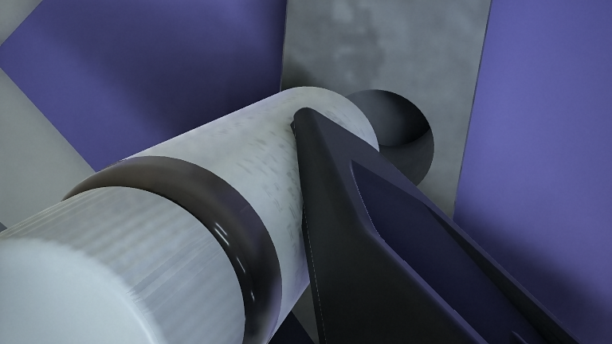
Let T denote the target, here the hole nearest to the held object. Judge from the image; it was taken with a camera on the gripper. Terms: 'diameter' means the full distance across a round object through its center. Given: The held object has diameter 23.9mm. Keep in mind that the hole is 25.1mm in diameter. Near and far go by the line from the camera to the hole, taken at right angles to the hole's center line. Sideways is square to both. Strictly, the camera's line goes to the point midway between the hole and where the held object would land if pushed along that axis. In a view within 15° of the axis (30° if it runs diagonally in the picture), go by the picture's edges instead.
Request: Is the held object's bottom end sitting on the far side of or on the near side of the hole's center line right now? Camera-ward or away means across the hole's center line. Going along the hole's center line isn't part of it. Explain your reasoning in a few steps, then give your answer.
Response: Leading end at (313, 154), hole at (374, 146)
Gap along the axis ≈ 32.4 mm
Pushed straight in, it lands at (342, 105)
Its miss has a component of 23.9 px to the near side
Scale that way ≈ 4.47 px/mm
Offset = 23.9 / 4.47 = 5.3 mm
So: Near side
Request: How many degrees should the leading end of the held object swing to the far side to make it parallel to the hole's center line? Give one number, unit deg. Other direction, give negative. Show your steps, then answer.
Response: Leading end at (313, 154)
50 mm back along its center line: (195, 250)
If it were straight, that would be at (225, 301)
The difference has a component of 30.9 px to the near side
At about 7.88 px/mm, that's 30.9 / 7.88 = 3.9 mm
Its rear end leans asin(3.9 / 50) = 4° that way, so its leading end points to the far side
So: -4
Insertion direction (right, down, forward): [0.20, -0.34, 0.92]
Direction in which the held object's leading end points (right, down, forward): [0.26, -0.23, 0.94]
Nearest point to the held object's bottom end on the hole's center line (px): (353, 204)
